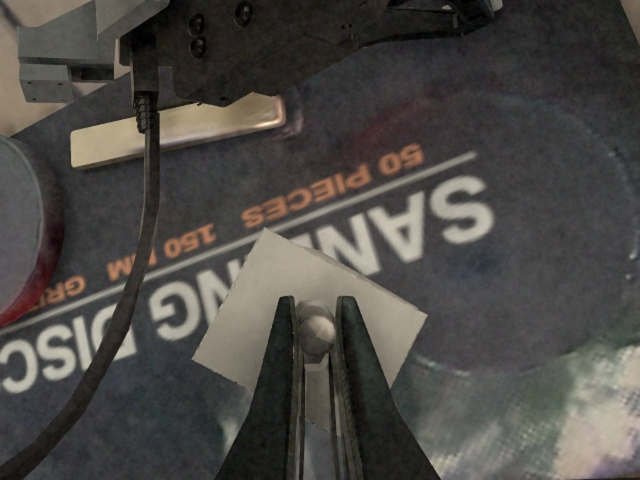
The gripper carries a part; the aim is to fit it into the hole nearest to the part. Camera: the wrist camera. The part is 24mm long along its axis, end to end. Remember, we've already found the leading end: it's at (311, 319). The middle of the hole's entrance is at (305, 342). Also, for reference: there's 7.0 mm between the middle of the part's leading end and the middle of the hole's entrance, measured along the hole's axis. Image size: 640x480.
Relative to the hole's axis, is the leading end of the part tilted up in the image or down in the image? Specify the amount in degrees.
5° up
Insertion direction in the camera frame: [-0.06, 0.06, 1.00]
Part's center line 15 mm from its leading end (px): (314, 329)
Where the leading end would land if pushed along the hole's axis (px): (310, 317)
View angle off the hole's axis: 6°
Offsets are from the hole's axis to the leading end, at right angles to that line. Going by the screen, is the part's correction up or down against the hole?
The correction is down on the screen.
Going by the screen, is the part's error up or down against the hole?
The error is up on the screen.
